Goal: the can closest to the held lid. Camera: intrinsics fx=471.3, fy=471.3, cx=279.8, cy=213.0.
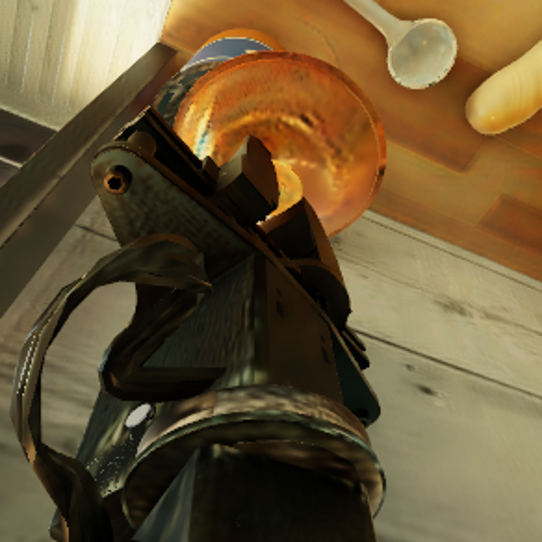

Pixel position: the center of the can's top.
[223, 139]
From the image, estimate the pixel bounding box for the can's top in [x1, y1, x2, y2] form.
[148, 62, 298, 204]
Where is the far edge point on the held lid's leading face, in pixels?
[252, 242]
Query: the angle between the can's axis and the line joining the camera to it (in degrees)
24.8°
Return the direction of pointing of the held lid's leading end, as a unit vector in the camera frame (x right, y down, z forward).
[0.08, -0.54, 0.84]
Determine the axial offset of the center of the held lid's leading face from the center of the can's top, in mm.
26 mm
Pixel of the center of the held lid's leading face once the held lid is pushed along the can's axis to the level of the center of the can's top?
[280, 135]
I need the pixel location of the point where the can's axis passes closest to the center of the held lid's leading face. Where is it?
[213, 164]
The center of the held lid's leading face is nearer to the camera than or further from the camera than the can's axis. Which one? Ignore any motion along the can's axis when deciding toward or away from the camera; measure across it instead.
nearer
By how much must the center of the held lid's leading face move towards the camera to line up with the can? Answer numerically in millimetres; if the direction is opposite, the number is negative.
-9
